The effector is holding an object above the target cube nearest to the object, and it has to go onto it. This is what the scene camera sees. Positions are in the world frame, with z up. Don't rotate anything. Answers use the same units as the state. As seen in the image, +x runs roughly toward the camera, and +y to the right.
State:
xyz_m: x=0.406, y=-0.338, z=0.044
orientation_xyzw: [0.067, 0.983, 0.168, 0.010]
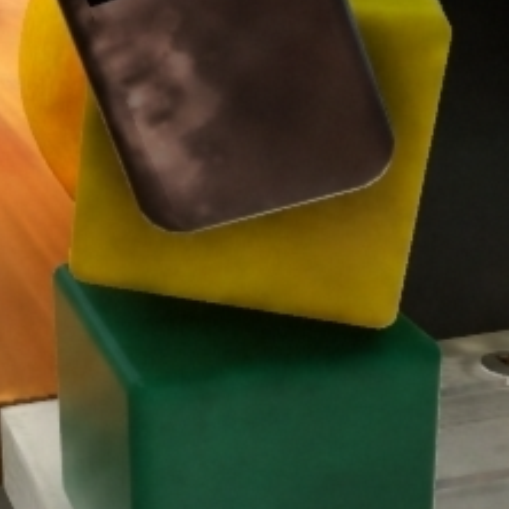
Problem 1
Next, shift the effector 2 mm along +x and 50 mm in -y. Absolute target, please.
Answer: x=0.408, y=-0.388, z=0.044
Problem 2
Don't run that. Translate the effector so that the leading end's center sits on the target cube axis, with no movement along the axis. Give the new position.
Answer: x=0.411, y=-0.338, z=0.044
